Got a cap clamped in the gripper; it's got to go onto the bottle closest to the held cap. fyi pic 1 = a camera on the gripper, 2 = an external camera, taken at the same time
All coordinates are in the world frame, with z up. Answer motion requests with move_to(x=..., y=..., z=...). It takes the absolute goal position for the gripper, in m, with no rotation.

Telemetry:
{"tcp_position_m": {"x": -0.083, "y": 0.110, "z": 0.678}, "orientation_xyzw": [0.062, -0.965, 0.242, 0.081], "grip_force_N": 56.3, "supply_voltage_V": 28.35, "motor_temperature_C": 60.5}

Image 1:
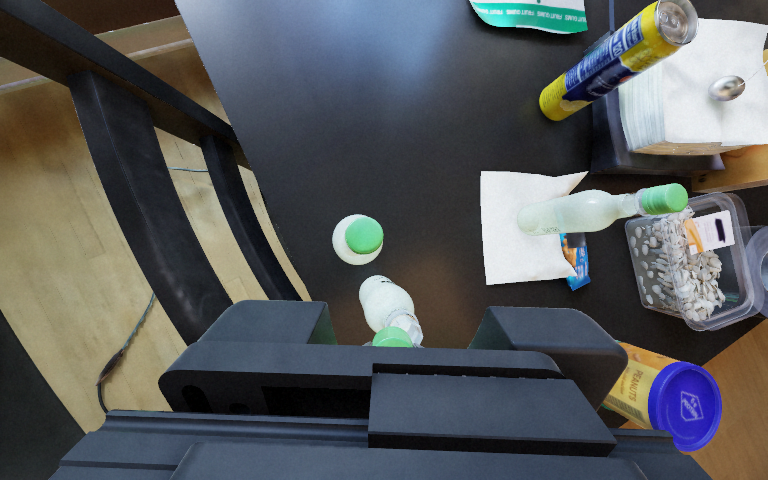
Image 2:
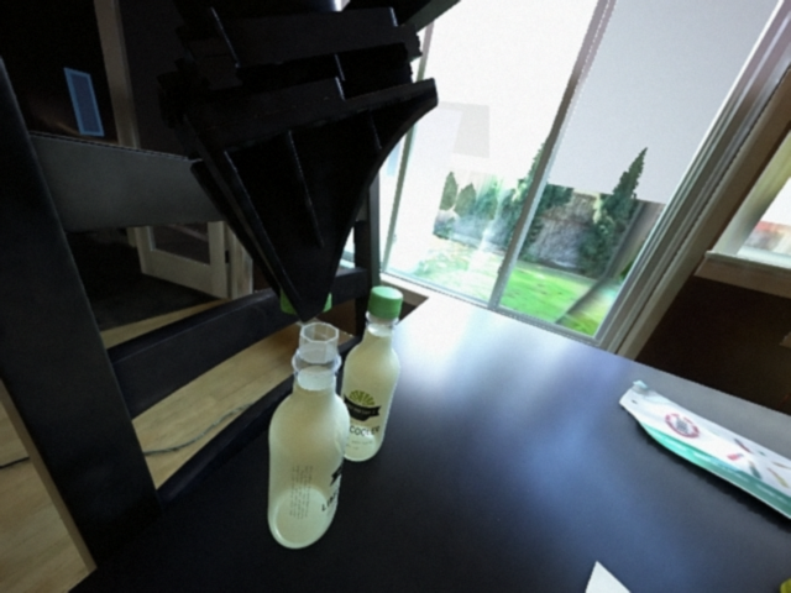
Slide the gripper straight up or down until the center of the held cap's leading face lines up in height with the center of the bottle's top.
move_to(x=-0.083, y=0.110, z=0.669)
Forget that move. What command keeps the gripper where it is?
move_to(x=-0.083, y=0.110, z=0.678)
